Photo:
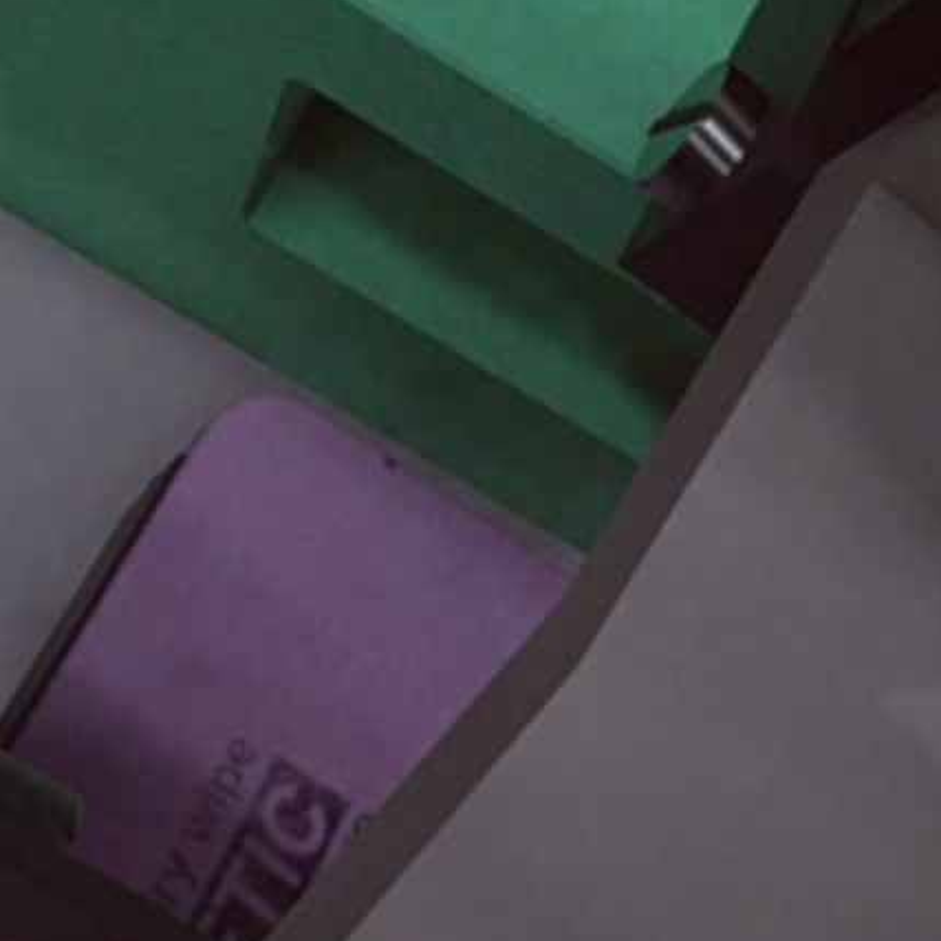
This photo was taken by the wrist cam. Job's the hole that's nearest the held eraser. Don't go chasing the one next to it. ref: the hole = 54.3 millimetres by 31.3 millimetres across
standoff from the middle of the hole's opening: 16.0 mm
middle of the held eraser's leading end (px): [409, 516]
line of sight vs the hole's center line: 63.6°
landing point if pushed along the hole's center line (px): [476, 393]
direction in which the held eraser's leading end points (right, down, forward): [0.43, -0.82, 0.38]
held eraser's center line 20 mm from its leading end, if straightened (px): [321, 681]
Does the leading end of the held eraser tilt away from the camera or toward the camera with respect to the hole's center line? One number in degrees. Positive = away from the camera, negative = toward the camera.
3.4
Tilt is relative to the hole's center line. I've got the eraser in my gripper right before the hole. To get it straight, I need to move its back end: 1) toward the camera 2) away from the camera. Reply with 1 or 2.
2
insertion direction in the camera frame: [0.45, -0.83, 0.32]
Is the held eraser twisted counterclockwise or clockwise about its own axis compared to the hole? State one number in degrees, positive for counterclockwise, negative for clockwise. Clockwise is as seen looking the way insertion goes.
-7.2
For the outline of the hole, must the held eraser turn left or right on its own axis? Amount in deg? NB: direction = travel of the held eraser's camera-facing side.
left, 7.2°
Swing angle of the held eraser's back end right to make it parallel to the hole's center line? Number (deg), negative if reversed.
-0.2
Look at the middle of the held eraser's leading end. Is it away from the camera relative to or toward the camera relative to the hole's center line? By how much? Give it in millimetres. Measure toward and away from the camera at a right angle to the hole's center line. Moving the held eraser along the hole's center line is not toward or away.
away, 22.9 mm
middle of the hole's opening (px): [504, 301]
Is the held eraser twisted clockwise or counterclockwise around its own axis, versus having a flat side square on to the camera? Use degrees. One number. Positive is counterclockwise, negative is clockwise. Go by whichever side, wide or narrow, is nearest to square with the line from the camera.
-13.8
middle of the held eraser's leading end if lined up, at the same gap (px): [429, 438]
